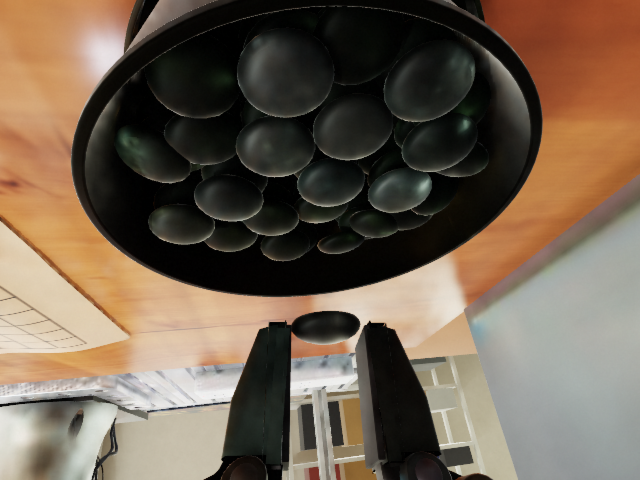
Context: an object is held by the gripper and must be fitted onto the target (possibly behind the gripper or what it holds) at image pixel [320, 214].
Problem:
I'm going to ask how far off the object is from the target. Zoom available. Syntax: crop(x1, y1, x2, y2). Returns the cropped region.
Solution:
crop(220, 180, 450, 410)
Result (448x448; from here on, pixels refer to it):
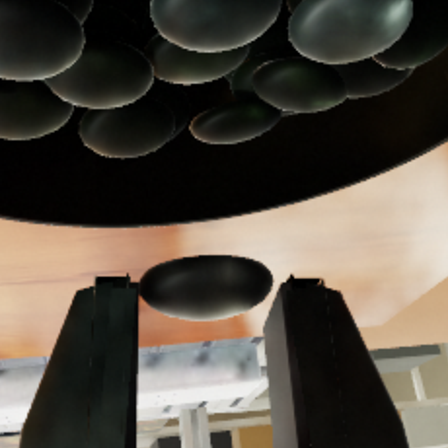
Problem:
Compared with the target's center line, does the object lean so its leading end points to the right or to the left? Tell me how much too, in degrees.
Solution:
right, 4°
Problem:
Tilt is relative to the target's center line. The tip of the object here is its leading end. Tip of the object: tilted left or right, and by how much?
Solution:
Right by 4°
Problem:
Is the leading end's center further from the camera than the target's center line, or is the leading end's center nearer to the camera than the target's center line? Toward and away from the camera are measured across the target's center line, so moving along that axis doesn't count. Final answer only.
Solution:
nearer
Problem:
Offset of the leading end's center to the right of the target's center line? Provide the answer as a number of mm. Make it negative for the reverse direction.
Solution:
-3
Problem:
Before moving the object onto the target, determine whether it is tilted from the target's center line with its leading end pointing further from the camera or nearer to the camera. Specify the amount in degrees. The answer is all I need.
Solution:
0°
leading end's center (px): (205, 273)
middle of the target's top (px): (196, 67)
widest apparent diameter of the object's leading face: 133 px
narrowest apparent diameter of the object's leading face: 41 px
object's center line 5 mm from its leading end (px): (207, 305)
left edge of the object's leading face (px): (138, 278)
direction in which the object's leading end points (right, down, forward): [-0.05, -0.87, 0.50]
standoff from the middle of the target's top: 40 mm
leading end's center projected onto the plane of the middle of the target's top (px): (179, 62)
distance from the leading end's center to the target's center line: 4 mm
